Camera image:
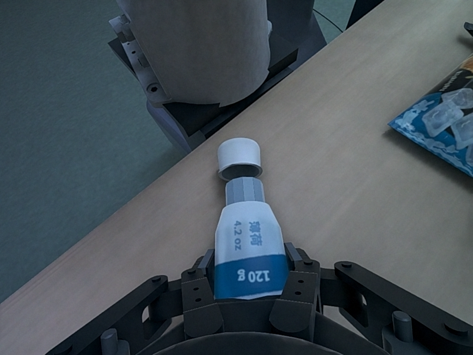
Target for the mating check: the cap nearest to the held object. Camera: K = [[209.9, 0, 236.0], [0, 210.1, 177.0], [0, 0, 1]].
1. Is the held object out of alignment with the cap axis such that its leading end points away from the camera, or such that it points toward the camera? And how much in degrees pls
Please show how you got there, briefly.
If it were straight, the held object would be seen about 69° from end-on
It's seen about 62° from end-on
Its back end leans 69 - 62 = 7° toward the camera, so its leading end points away from the camera
Final answer: Away, 7°

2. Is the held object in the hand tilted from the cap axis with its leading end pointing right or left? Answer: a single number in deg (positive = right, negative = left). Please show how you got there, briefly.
Leading end at (244, 185)
50 mm back along its center line: (249, 244)
If it were straight, that would be at (249, 245)
The difference has a component of 0.1 px left
At about 1.31 px/mm, that's 0.1 / 1.31 = 0.1 mm
Its back end leans asin(0.1 / 50) = 0° that way
Final answer: 0

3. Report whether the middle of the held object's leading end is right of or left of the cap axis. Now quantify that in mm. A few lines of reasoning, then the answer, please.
Leading end at (244, 185), cap at (240, 173)
Gap along the axis ≈ 12.4 mm
Pushed straight in, it lands at (242, 173)
Its miss has a component of 2.4 px right
Scale that way ≈ 1.12 px/mm
Offset = 2.4 / 1.12 = 2.1 mm
Final answer: Right, 2.1 mm

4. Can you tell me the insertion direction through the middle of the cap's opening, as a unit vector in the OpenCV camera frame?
[-0.07, -0.91, 0.40]
